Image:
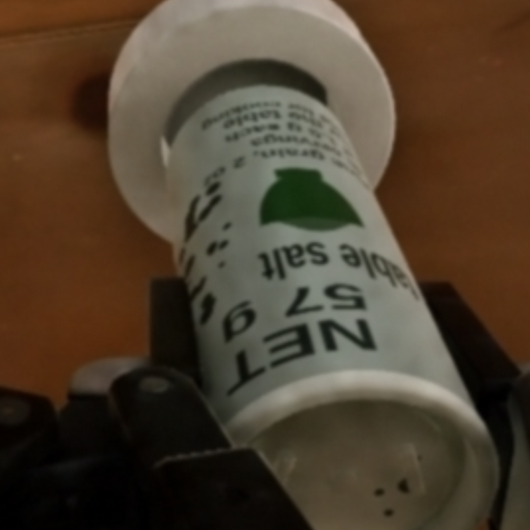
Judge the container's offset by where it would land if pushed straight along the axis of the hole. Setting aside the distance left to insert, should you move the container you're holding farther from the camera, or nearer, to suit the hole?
Farther
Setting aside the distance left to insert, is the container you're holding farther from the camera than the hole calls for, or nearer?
Nearer
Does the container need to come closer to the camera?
No.
